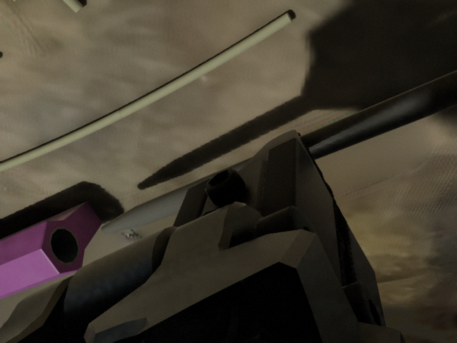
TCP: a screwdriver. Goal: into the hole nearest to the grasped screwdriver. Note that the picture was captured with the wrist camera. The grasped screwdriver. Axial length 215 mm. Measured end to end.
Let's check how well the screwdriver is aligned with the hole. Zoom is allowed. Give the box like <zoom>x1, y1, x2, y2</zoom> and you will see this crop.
<zoom>30, 130, 220, 320</zoom>
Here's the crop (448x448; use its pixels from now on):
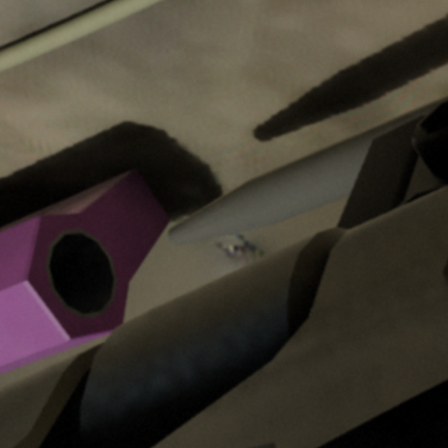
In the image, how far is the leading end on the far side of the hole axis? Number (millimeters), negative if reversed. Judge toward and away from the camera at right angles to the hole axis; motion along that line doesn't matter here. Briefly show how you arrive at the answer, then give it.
Leading end at [175, 236], hole at [82, 272]
Gap along the axis ≈ 12.7 mm
Pushed straight in, it lands at [99, 267]
Its miss has a component of 17.4 px to the far side
Scale that way ≈ 5.77 px/mm
Offset = 17.4 / 5.77 = 3.0 mm
So: +3.0
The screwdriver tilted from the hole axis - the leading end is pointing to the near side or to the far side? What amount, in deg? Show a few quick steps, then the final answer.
If it were straight, the screwdriver would be seen about 52° from end-on
It's seen about 44° from end-on
Its rear end leans 52 - 44 = 8° to the near side, so its leading end points to the far side
So: 8 degrees to the far side
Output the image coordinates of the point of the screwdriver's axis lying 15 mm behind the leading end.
[263, 201]
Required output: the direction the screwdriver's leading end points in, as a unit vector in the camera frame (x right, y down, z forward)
[-0.80, 0.33, 0.49]
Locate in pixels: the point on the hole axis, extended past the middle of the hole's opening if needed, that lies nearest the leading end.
[160, 241]
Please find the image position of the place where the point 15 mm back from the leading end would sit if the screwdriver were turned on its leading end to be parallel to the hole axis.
[273, 196]
